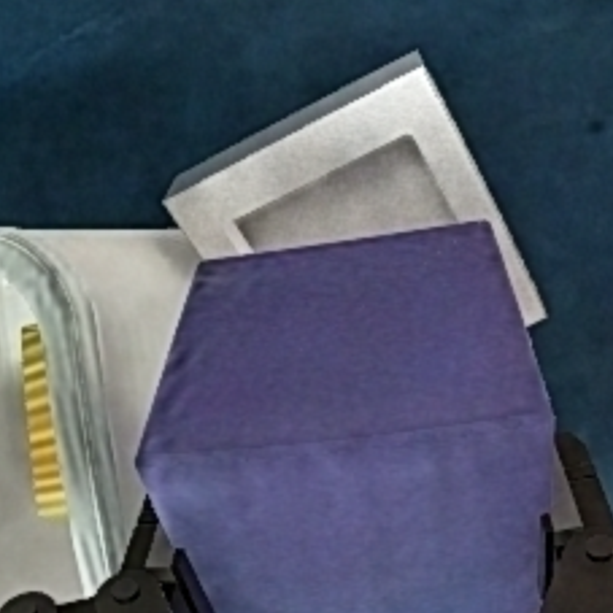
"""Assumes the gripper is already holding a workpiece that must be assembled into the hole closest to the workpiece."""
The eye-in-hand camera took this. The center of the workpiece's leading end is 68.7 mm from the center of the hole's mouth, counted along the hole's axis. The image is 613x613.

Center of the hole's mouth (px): [365, 266]
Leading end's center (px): [365, 359]
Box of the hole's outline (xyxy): [221, 131, 500, 379]
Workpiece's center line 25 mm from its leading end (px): [366, 424]
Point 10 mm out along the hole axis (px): [366, 281]
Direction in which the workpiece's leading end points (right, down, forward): [0.03, -0.40, 0.92]
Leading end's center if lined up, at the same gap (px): [371, 393]
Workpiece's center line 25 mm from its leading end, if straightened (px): [367, 422]
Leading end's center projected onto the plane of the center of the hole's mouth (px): [359, 236]
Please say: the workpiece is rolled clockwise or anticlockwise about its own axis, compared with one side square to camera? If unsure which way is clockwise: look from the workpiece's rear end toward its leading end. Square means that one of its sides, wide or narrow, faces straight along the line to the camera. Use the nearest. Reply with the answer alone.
Anticlockwise
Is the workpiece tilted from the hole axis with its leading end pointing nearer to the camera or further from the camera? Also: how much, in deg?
0.7 degrees nearer
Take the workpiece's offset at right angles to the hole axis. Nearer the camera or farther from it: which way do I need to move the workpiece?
Farther from it.
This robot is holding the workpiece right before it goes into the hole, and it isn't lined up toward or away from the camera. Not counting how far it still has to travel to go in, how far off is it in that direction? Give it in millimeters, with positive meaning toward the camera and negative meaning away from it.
+11.8 mm
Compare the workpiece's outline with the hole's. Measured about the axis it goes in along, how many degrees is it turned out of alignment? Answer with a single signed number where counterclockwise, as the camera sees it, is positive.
-19.2 degrees
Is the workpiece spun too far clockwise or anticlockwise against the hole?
clockwise
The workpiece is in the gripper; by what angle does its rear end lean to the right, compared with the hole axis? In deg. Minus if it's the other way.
-0.5
